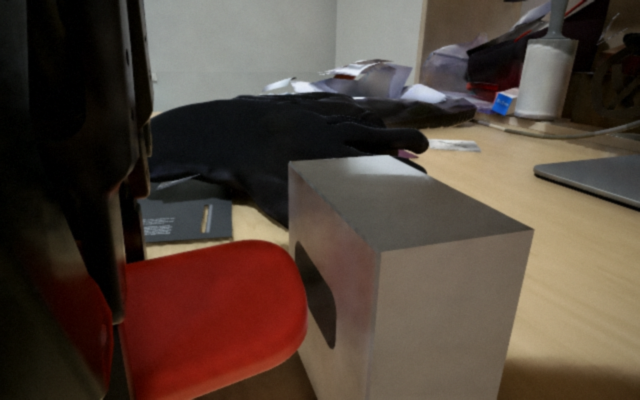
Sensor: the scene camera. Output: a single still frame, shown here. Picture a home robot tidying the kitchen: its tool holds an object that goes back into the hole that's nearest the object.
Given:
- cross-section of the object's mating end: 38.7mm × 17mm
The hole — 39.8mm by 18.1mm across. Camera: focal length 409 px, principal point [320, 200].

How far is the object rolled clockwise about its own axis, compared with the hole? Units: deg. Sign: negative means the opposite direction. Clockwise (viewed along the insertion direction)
27

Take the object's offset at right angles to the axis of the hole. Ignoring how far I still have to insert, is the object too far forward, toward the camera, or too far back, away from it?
It's too far forward.

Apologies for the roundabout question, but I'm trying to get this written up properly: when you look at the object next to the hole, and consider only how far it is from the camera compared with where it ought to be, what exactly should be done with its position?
Move it farther from the camera

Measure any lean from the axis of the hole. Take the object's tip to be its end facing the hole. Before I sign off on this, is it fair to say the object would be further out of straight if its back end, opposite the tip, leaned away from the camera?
Yes

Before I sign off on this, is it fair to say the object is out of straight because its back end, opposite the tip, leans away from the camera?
Yes

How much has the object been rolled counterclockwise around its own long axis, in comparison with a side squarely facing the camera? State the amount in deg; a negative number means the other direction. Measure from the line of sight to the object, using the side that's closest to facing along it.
29

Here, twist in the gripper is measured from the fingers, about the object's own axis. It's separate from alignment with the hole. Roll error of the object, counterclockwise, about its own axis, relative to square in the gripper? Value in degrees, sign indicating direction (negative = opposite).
-21

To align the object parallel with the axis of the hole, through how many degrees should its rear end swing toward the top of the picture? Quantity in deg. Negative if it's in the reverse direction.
7

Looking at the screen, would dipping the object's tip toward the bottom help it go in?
Yes

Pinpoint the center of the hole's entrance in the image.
[312, 288]

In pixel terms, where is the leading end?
[301, 286]

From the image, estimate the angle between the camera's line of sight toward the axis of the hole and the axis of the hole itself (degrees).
75 deg

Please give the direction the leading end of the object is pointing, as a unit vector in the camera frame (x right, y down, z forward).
[0.95, -0.23, 0.22]

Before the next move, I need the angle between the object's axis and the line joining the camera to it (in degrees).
83 deg

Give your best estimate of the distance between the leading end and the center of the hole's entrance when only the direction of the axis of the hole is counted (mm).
4 mm

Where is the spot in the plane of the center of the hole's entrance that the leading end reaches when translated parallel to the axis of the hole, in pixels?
[315, 284]

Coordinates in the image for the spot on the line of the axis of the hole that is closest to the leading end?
[299, 290]

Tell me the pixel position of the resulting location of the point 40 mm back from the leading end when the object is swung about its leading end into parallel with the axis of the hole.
[152, 311]
